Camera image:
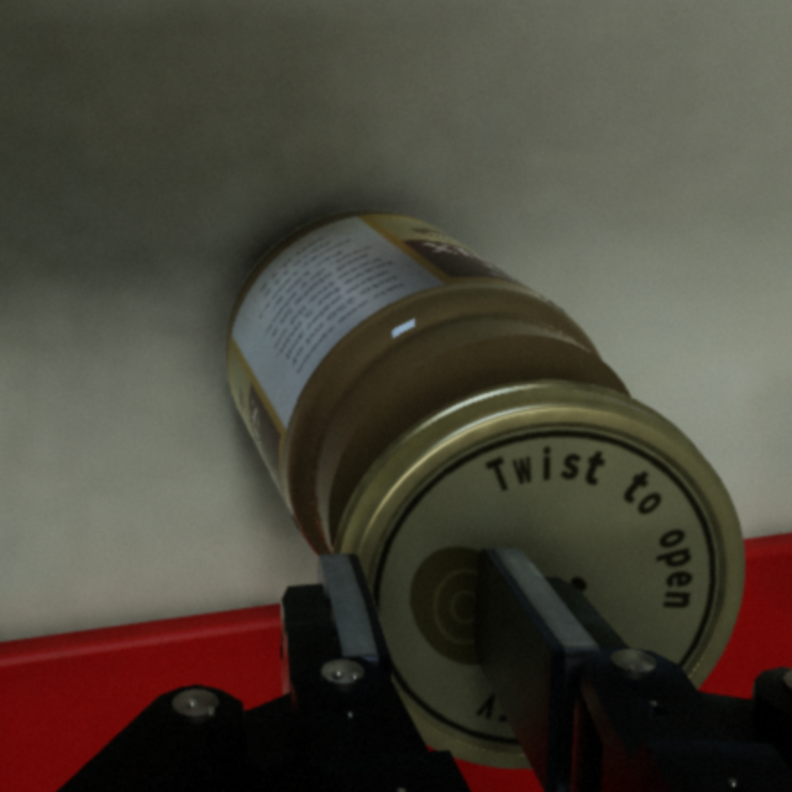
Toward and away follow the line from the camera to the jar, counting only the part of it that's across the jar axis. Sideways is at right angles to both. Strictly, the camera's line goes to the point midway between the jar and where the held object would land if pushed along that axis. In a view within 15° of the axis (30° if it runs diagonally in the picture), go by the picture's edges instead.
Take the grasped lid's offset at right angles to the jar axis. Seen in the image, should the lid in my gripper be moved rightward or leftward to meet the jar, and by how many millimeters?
Rightward, 4.3 mm
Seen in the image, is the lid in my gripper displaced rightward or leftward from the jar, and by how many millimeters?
Leftward, 4.3 mm
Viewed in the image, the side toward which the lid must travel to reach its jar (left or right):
Right
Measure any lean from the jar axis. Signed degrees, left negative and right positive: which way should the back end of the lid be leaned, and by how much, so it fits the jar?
+2°
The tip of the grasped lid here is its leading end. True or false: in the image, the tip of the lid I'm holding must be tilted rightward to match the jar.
False
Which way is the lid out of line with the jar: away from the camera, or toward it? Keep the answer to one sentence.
It is out of line away from the camera.
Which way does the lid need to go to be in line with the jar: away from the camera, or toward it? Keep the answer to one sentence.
It needs to go toward the camera.
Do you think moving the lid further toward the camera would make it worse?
No
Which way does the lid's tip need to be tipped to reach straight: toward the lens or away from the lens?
Toward the lens, by 14°.
